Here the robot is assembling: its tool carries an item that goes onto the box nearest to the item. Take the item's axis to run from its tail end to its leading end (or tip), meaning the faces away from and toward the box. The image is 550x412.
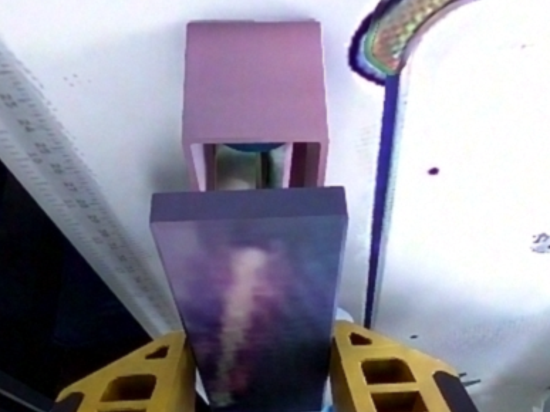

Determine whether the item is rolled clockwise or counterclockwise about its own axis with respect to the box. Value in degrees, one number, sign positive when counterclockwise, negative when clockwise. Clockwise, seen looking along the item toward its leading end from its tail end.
+1

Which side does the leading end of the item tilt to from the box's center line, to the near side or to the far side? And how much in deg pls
far side, 7°

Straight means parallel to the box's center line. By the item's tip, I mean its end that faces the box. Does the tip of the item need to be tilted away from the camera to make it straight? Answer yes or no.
no

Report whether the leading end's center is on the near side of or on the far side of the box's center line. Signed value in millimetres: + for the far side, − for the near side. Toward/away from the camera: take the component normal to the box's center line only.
-10
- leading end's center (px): (260, 320)
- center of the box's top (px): (261, 246)
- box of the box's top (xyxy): [180, 137, 327, 312]
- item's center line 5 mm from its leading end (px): (261, 337)
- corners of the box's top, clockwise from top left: (180, 139), (327, 137), (308, 310), (221, 312)
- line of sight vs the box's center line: 59°
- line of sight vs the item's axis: 60°
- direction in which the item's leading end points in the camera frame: [-0.05, -0.88, 0.48]
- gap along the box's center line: 28 mm
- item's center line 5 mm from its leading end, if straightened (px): (261, 338)
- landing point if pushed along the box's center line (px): (259, 227)
